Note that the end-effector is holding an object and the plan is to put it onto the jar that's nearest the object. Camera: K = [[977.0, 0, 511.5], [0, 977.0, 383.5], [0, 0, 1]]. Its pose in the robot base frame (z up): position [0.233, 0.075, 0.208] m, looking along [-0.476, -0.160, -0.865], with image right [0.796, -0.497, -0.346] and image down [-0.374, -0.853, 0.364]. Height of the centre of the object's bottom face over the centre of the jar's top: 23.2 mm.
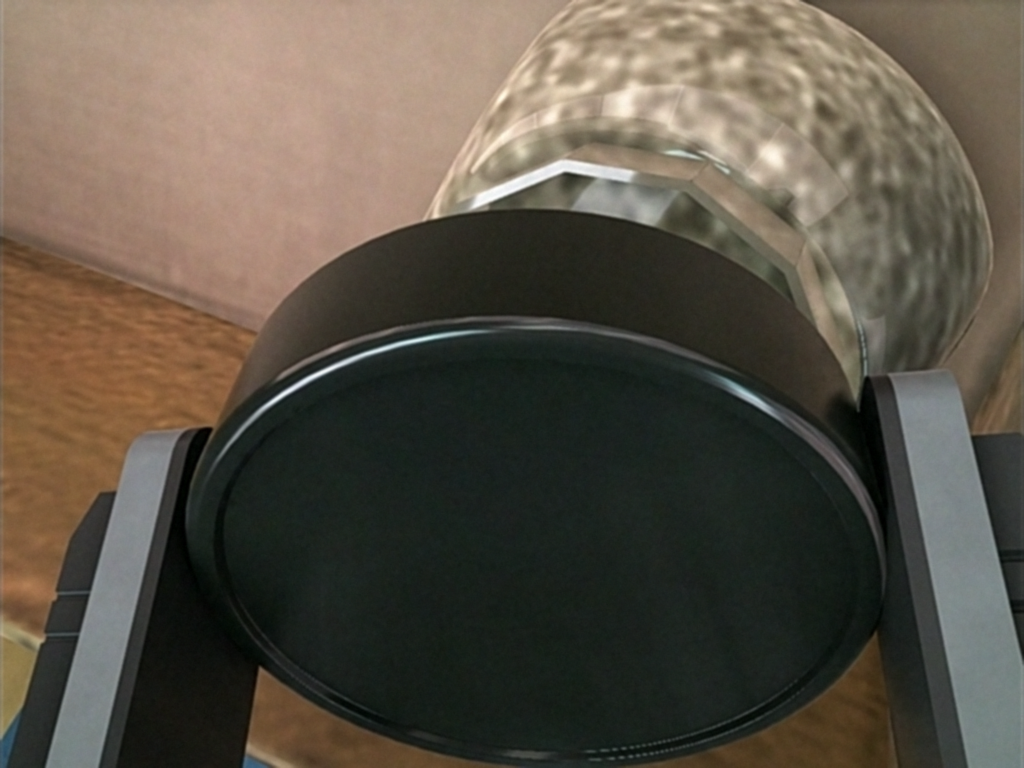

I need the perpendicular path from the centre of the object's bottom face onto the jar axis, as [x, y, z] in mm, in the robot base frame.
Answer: [-0.6, 0.2, 0.0]
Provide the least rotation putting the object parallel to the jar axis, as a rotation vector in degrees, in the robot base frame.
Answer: [-24, -3, 0]
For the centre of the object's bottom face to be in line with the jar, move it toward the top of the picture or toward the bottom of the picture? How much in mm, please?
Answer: 0.1 mm down
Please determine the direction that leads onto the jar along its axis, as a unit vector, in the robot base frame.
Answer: [0.00, 0.00, -1.00]
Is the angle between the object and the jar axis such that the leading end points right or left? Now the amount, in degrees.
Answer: 14 degrees left
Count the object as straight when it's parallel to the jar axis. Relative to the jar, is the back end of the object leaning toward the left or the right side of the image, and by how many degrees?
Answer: Toward the right side, 14 degrees
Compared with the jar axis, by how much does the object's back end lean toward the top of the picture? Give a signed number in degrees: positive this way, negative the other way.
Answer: -18
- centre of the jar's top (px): [594, 392]
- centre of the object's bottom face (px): [540, 472]
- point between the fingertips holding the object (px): [531, 450]
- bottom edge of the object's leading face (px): [542, 648]
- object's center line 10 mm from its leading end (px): [534, 546]
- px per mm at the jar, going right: 7.6
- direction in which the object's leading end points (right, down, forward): [0.08, -0.66, 0.75]
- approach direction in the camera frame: [0.35, -0.36, 0.86]
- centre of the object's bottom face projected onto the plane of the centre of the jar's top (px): [598, 392]
